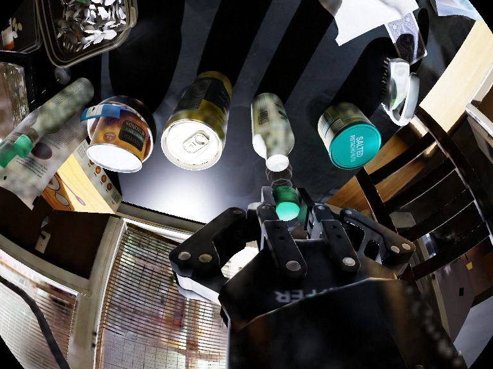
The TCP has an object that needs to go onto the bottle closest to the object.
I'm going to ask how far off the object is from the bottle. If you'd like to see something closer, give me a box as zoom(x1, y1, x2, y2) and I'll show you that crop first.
zoom(210, 140, 310, 240)
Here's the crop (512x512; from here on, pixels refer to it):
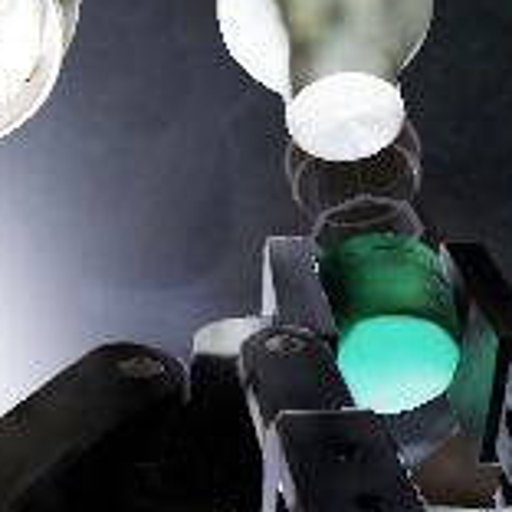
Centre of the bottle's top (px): (364, 235)
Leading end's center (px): (374, 289)
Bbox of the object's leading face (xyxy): [301, 233, 446, 340]
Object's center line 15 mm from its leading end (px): (385, 354)
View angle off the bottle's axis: 49°
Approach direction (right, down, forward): [-0.01, -0.74, 0.67]
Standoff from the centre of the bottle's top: 10 mm
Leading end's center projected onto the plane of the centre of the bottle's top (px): (366, 244)
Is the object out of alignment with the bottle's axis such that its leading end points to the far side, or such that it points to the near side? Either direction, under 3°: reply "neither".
Far side
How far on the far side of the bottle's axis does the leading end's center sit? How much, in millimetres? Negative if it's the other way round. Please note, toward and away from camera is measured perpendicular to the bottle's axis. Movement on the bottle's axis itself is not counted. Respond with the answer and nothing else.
3
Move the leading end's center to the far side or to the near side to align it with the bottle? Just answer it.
Near side
